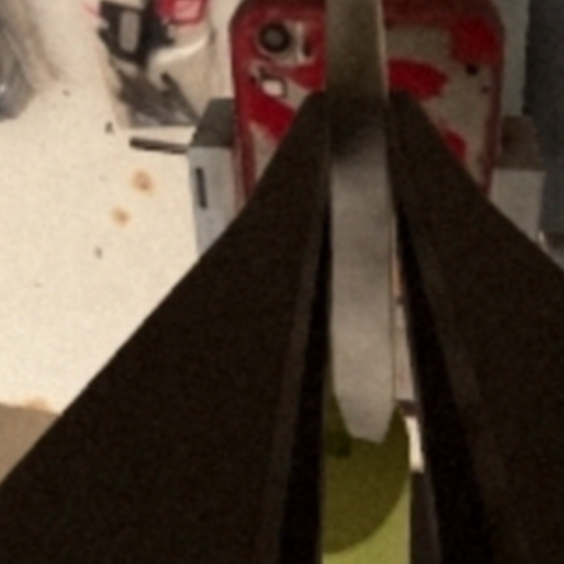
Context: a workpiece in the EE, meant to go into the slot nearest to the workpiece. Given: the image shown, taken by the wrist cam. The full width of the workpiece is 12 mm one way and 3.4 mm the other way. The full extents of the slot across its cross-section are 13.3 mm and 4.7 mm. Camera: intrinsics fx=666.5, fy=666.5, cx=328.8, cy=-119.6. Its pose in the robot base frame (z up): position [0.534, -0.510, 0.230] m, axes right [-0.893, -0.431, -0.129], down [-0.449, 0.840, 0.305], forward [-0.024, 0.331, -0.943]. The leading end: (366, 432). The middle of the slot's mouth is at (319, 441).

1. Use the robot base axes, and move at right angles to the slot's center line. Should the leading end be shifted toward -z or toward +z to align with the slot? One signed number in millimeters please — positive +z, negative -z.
-2.4
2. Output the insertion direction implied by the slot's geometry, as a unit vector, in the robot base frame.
[-0.45, 0.89, 0.00]
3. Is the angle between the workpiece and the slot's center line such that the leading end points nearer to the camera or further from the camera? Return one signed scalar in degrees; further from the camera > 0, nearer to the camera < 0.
-1
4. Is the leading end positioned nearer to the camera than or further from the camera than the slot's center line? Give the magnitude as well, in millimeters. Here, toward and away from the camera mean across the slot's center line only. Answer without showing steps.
Nearer, 3.7 mm
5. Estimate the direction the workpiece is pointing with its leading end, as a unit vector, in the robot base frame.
[-0.47, 0.88, 0.02]
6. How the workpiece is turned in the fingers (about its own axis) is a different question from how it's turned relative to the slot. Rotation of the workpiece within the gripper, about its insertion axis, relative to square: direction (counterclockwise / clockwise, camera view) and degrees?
clockwise, 14°
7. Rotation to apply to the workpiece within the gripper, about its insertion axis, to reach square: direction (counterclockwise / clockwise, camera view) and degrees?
counterclockwise, 14°
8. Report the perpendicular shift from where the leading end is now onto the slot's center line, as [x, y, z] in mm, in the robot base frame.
[8.6, 4.4, -2.4]
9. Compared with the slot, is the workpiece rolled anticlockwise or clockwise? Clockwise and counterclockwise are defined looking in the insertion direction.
Clockwise
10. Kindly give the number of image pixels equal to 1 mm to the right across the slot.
5.1
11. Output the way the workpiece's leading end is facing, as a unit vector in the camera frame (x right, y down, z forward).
[0.04, 0.96, 0.29]
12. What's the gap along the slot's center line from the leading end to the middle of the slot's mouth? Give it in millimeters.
8.0 mm
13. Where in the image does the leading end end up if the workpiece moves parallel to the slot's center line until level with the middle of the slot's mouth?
(367, 461)
